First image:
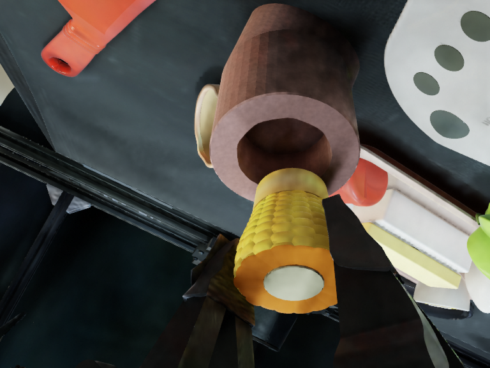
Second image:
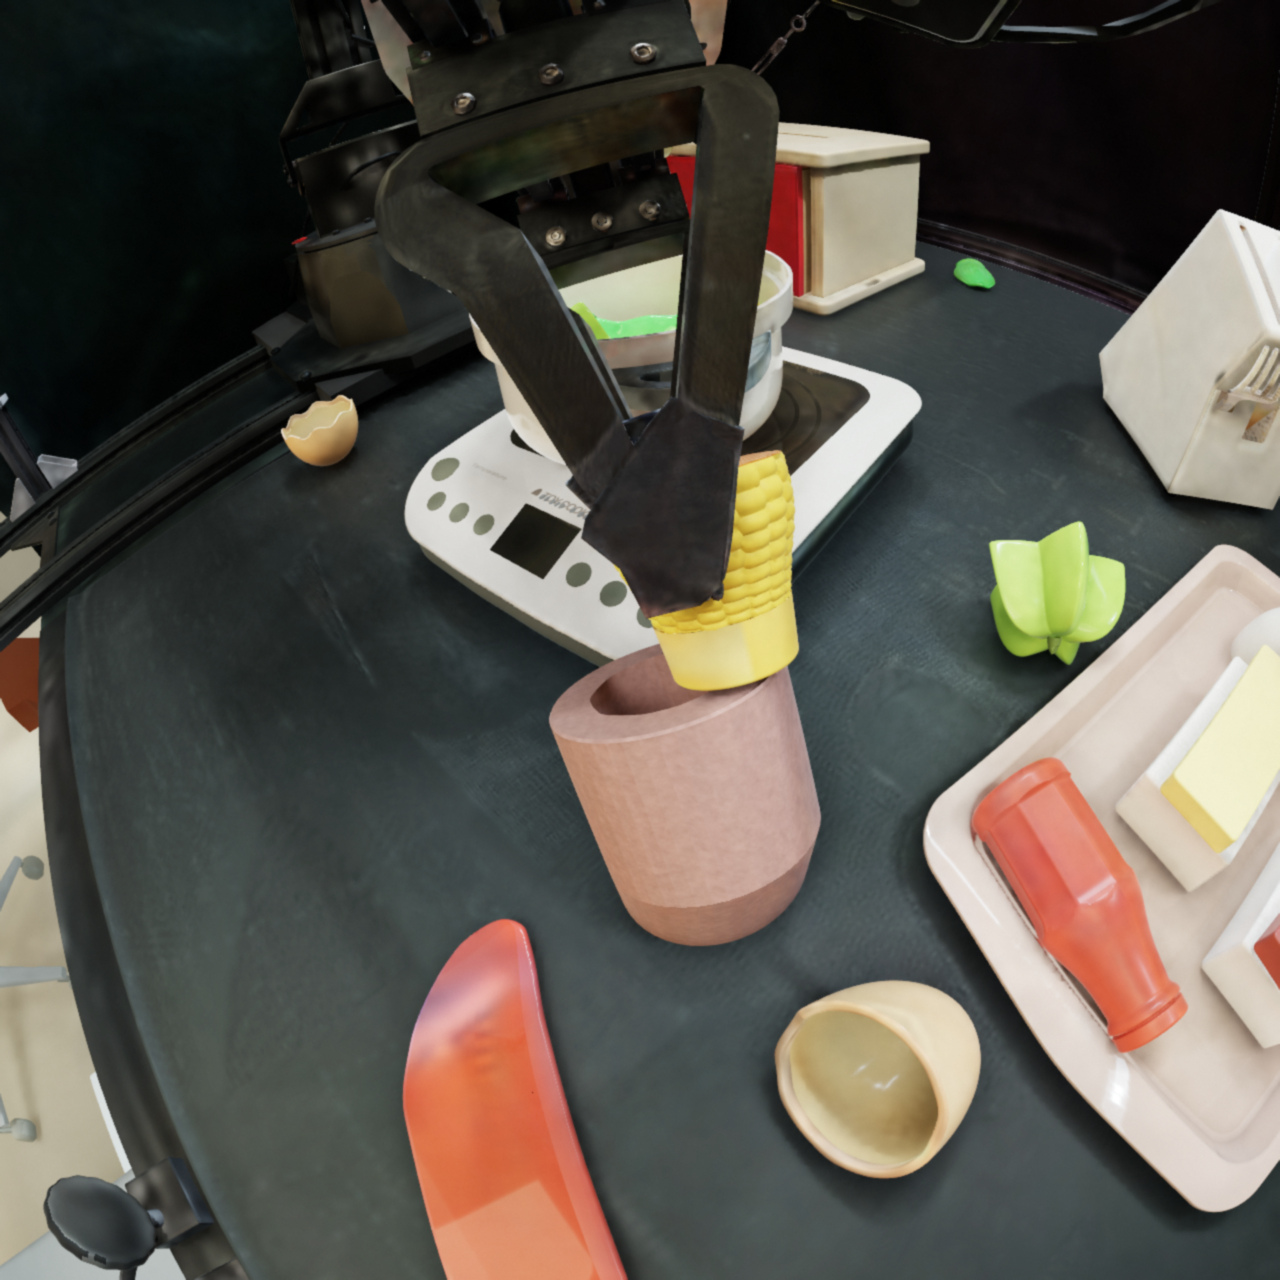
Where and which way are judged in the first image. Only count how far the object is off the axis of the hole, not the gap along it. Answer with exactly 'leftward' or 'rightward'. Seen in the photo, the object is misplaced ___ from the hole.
rightward
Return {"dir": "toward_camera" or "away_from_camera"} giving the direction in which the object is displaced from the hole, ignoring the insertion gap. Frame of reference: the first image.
{"dir": "away_from_camera"}
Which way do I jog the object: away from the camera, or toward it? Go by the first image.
toward
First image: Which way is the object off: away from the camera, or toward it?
away
